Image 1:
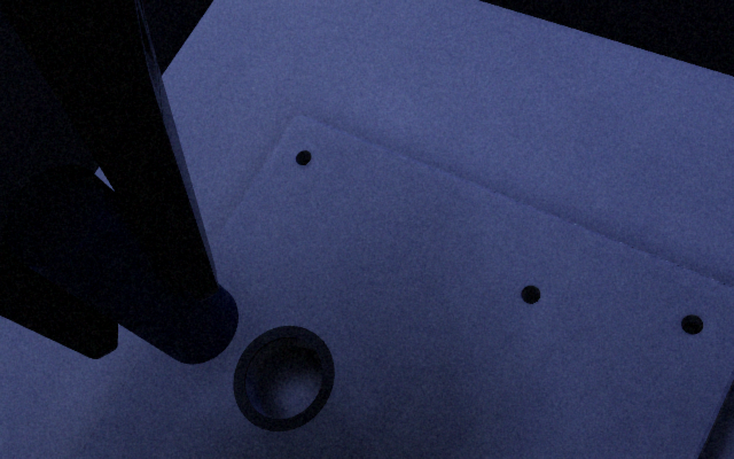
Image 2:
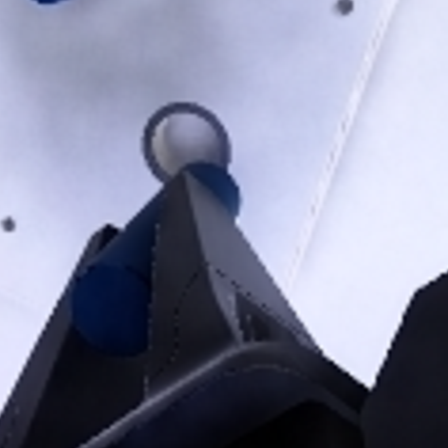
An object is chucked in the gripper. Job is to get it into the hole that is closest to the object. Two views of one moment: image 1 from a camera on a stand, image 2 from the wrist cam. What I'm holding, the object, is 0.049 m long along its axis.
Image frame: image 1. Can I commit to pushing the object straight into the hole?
Not yet. Move the object 9.7 mm right and 6.1 mm down in the image. Then push it straight in.
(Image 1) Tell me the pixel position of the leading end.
(200, 324)
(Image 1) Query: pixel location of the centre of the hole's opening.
(283, 377)
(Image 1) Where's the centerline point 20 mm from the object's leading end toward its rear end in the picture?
(150, 286)
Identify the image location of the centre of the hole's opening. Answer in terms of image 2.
(185, 147)
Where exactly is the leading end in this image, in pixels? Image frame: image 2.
(205, 197)
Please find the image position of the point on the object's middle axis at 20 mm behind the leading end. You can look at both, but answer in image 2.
(174, 235)
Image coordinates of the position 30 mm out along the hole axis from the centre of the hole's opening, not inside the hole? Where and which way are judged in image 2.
(139, 191)
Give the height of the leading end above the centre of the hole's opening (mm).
19.8
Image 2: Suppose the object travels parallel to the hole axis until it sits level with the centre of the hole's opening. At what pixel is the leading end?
(229, 167)
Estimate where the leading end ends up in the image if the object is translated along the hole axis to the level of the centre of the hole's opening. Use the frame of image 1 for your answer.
(241, 352)
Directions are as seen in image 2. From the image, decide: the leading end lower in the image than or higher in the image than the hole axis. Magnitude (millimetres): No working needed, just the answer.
3.8 mm lower
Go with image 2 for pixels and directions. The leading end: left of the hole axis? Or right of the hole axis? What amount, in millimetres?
10.8 mm right
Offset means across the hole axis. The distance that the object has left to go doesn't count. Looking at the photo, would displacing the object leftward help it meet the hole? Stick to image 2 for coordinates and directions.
Yes
